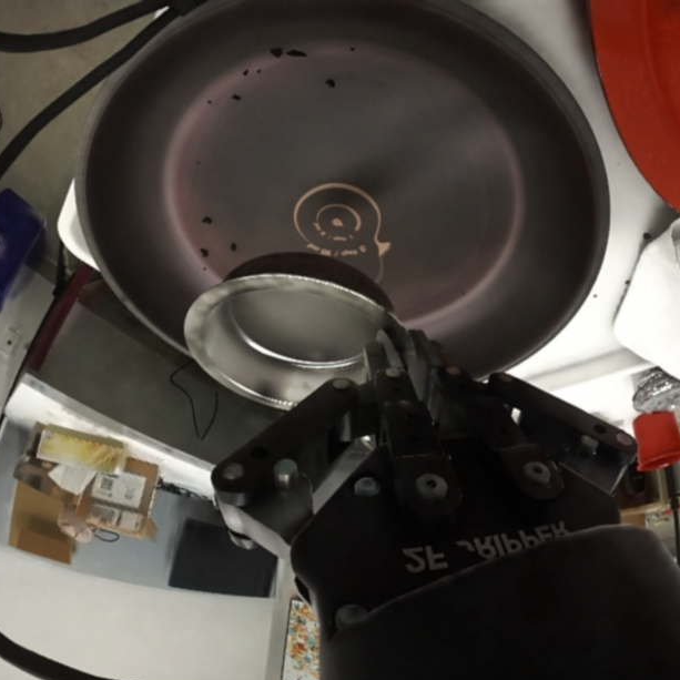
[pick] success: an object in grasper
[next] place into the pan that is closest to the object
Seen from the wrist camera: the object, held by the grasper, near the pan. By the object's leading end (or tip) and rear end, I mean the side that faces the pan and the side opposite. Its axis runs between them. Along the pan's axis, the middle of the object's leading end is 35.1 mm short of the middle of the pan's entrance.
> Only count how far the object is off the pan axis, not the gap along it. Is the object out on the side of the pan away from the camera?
No
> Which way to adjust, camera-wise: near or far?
Far.
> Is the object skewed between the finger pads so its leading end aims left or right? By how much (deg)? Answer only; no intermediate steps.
right, 8°
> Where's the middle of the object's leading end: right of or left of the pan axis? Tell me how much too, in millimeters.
left, 6.9 mm
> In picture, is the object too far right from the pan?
No
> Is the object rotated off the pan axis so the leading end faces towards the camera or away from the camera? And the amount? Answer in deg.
away, 3°
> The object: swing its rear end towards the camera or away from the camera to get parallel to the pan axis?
away
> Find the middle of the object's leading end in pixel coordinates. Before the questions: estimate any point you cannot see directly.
(305, 317)
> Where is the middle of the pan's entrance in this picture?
(325, 284)
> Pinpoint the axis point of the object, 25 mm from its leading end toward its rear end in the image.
(296, 361)
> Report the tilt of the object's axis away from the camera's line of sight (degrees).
51°
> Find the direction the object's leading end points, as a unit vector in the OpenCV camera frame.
[0.10, -0.82, 0.57]
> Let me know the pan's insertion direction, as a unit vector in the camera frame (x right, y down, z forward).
[0.10, -0.85, 0.52]
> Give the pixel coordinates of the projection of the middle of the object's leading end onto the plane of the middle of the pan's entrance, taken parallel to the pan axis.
(316, 265)
